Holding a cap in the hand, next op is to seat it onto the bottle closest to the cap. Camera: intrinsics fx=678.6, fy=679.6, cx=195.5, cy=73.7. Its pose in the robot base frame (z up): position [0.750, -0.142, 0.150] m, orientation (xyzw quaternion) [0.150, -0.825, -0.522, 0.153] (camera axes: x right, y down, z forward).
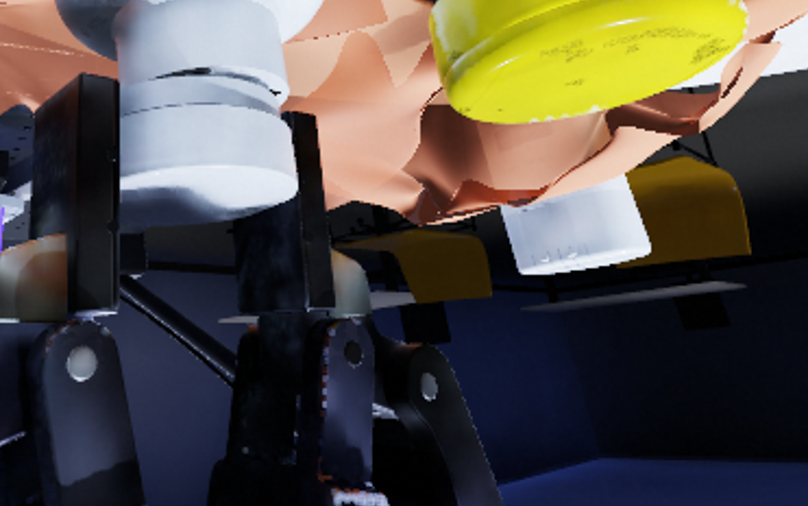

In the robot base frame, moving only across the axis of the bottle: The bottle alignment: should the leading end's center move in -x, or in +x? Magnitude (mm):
3.1 mm -x
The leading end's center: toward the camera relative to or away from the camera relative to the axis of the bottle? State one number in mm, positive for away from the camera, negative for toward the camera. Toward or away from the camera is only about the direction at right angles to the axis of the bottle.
1.7
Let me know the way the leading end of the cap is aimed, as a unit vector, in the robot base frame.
[-0.02, 0.01, -1.00]
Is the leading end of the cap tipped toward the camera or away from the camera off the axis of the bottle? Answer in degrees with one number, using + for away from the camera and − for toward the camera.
1
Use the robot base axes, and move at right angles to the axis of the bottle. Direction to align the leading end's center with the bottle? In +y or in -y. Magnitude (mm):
3.5 mm -y
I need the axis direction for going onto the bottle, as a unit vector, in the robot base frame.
[0.00, 0.00, -1.00]
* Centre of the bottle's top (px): (204, 102)
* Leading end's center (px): (183, 116)
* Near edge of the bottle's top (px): (202, 67)
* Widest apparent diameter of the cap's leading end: 191 px
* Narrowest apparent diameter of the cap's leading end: 71 px
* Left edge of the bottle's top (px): (119, 111)
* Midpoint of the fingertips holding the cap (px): (182, 105)
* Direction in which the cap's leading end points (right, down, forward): [-0.08, -0.90, 0.42]
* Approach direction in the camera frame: [-0.10, -0.91, 0.41]
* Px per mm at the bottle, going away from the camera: 1.9
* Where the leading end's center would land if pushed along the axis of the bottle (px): (182, 108)
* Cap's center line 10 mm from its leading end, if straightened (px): (188, 166)
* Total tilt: 1°
